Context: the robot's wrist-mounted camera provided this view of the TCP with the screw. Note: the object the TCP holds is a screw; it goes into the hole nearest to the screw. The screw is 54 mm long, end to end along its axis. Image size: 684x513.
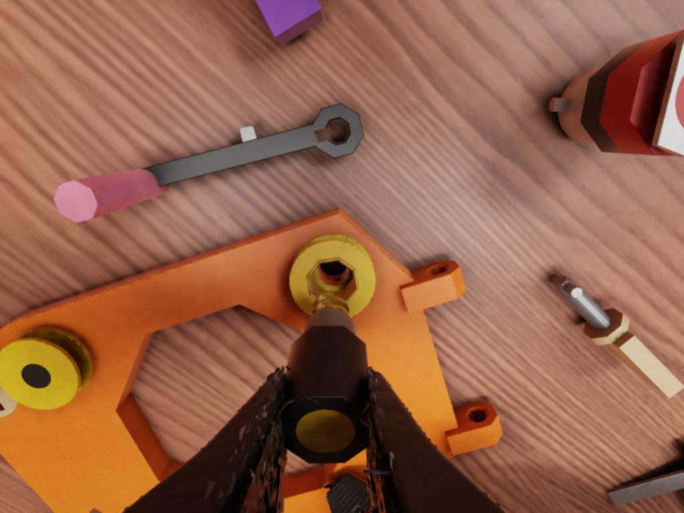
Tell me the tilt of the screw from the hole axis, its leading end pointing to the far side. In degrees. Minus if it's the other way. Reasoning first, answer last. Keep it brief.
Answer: If it were straight, the screw would be seen about 24° from end-on
It's seen about 31° from end-on
Its rear end leans 31 - 24 = 7° to the far side, so its leading end points to the near side
Answer: -7
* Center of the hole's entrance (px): (332, 282)
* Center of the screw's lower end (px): (331, 304)
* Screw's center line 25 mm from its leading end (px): (329, 349)
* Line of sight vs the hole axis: 21 degrees
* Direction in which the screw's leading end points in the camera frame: [0.00, -0.41, 0.91]
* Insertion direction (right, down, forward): [-0.01, -0.30, 0.95]
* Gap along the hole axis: 19.2 mm
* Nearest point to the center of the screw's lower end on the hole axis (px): (331, 303)
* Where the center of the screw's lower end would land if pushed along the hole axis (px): (331, 283)
